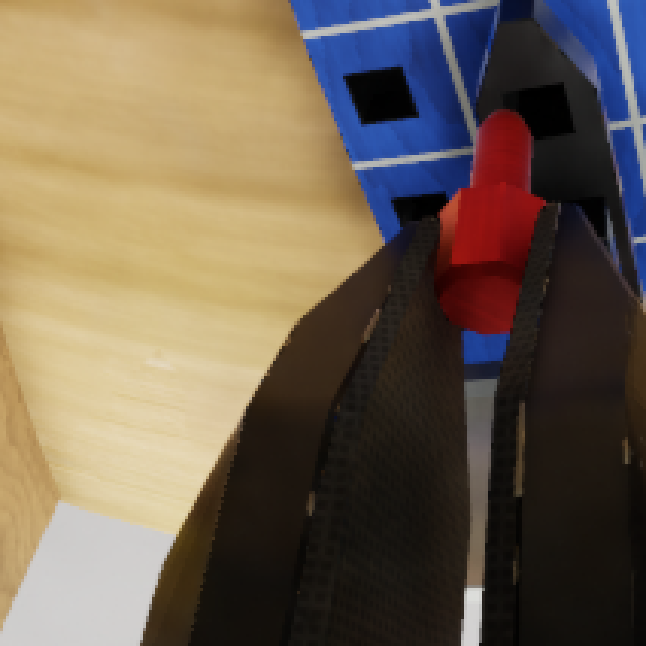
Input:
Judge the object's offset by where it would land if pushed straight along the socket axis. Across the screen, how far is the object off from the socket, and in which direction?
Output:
4 mm to the left
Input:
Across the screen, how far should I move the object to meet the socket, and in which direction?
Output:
4 mm to the right
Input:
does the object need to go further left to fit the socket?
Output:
no
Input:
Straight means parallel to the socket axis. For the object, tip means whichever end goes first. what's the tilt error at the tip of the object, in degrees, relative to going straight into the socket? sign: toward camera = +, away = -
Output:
+6°
